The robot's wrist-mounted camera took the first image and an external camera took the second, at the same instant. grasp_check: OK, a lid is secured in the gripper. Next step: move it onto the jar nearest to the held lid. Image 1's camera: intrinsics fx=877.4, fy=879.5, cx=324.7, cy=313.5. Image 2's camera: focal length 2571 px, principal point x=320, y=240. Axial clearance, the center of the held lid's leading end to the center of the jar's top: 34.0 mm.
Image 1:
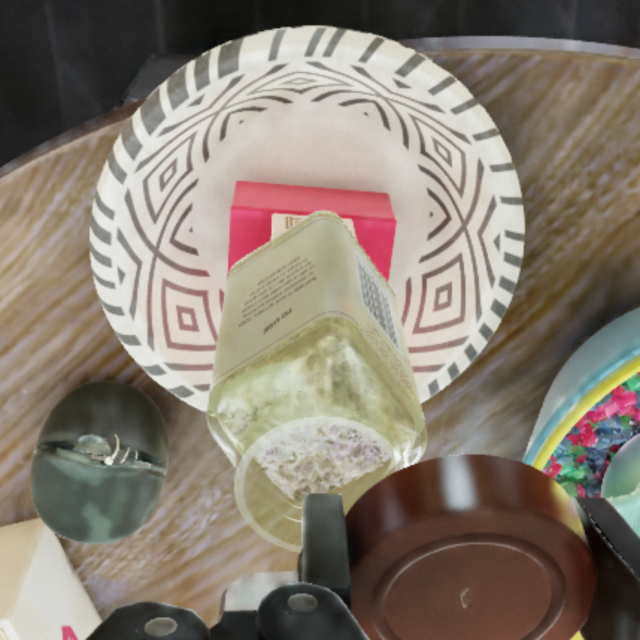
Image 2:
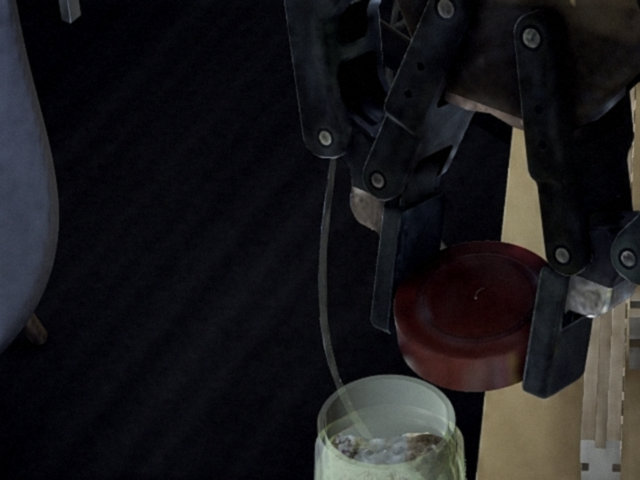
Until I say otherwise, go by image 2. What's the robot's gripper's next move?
Swing the lid's rear end 3° right and 4° away from the camera, pivoting on its leading end. Shift the lid 27 mm left and 3 mm away from the camera. Then slide it straight on.
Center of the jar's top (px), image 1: x=320, y=488
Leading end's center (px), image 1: x=456, y=547
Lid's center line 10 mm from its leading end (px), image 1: x=465, y=591
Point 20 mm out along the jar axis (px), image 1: x=323, y=551
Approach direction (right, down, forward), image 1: [-0.03, -0.46, 0.89]
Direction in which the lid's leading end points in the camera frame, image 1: [-0.03, -0.54, 0.84]
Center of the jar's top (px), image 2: x=386, y=421
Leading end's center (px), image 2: x=481, y=330
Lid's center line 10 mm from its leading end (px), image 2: x=478, y=304
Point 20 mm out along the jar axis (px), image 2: x=382, y=367
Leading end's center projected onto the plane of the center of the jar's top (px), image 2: x=484, y=423
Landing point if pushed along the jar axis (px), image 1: x=430, y=437
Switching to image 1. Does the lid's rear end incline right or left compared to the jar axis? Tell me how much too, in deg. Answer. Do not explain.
Left, 1°
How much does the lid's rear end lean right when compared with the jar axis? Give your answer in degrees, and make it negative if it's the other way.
-1
